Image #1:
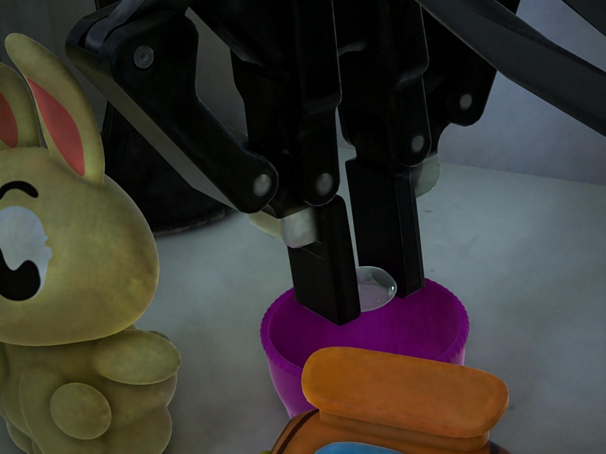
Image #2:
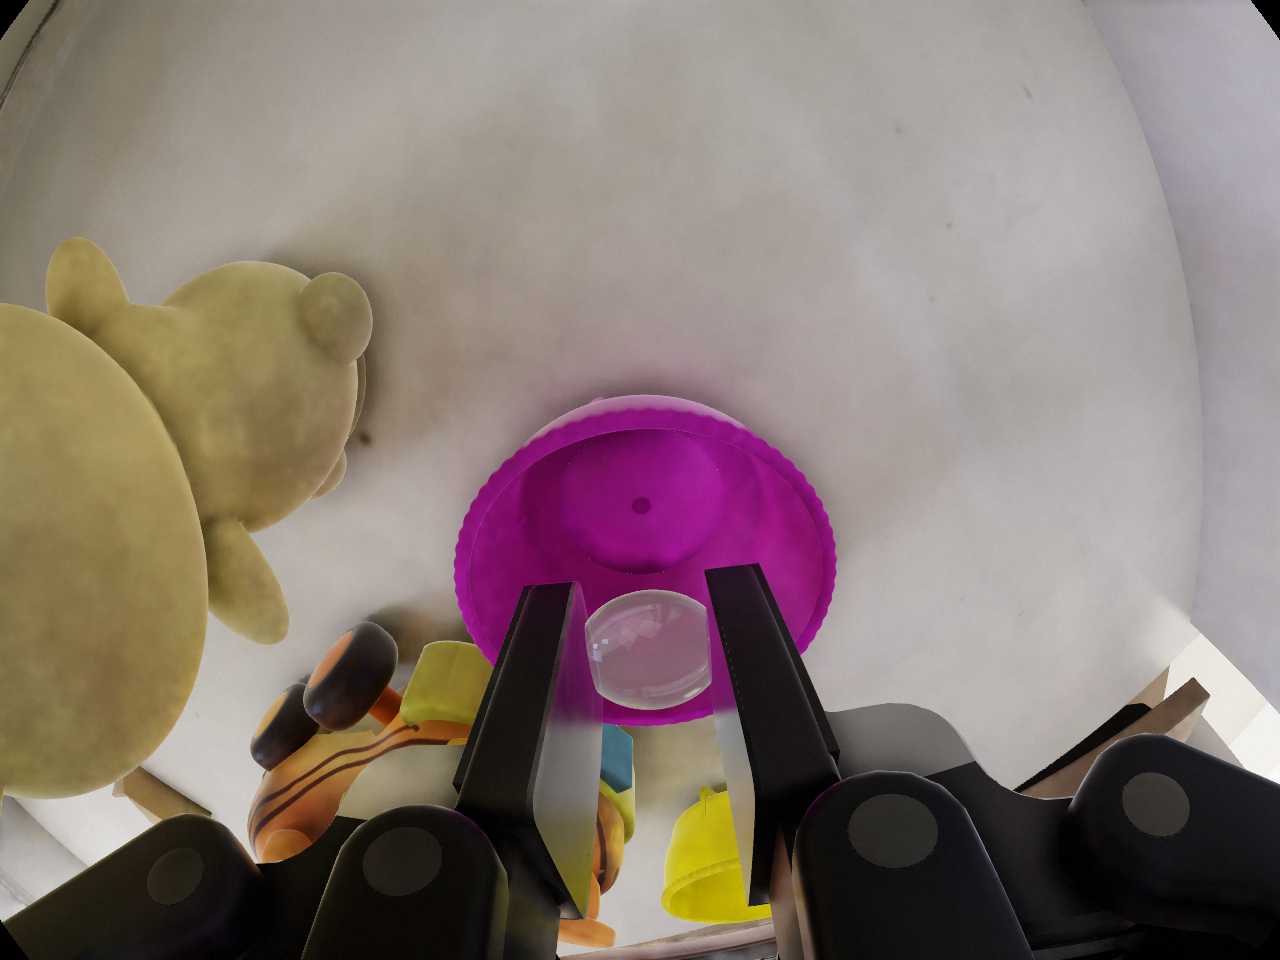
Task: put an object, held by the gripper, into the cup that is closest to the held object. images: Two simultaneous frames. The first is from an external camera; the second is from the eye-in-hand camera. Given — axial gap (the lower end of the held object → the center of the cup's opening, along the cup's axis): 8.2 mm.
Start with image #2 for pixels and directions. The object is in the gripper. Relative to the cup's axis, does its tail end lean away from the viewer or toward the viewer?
toward

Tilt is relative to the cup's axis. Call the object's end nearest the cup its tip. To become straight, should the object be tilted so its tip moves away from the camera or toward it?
It should be tilted so its tip moves toward the camera.

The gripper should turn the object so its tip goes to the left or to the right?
So the tip goes to the left.

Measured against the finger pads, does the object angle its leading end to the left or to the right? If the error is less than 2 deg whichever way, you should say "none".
none

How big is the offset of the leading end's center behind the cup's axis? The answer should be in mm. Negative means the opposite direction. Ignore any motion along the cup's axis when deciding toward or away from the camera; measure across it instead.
0
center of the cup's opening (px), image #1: (363, 321)
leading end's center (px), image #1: (363, 297)
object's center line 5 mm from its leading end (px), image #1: (361, 282)
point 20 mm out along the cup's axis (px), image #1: (360, 261)
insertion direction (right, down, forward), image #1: [0.07, 0.87, 0.49]
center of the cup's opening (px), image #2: (647, 603)
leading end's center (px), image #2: (651, 641)
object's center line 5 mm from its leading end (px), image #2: (651, 664)
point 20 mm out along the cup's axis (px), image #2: (655, 701)
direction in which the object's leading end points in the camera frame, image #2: [0.00, -0.35, 0.94]
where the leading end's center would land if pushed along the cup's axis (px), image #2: (648, 605)
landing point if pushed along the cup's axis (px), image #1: (364, 322)

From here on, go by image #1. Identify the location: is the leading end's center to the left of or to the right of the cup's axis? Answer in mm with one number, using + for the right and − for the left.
0
